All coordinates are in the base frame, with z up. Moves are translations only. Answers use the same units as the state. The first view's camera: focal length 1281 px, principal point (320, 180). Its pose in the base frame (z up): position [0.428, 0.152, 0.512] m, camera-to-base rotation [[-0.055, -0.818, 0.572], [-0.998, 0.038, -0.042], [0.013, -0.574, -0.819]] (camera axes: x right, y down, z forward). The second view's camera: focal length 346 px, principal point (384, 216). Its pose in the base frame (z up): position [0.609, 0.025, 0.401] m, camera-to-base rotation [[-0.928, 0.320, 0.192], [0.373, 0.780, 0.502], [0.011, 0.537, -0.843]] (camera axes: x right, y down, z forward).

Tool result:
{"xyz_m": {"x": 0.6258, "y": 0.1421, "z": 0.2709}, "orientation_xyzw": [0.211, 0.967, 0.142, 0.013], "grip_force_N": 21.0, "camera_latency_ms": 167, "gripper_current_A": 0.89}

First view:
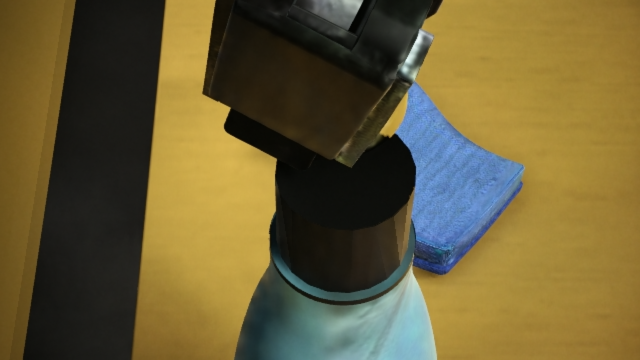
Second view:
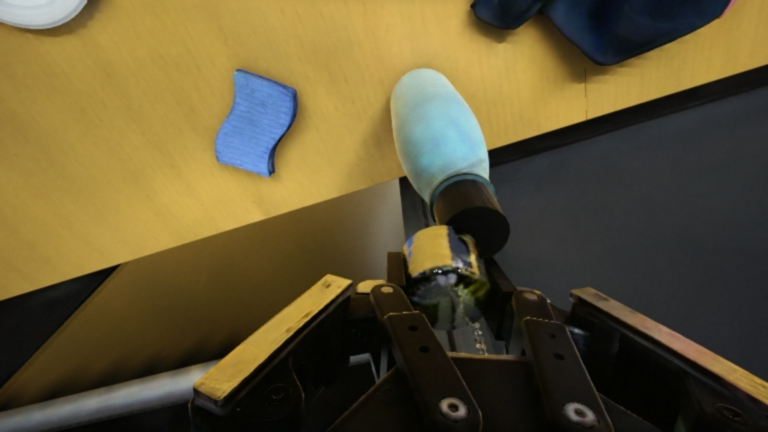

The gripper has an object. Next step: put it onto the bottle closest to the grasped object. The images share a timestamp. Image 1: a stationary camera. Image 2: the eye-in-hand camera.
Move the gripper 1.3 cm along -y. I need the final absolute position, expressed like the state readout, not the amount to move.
{"x": 0.6258, "y": 0.1291, "z": 0.2709}
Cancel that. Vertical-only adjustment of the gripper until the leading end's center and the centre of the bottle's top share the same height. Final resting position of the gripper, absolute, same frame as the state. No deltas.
{"x": 0.6258, "y": 0.1421, "z": 0.2677}
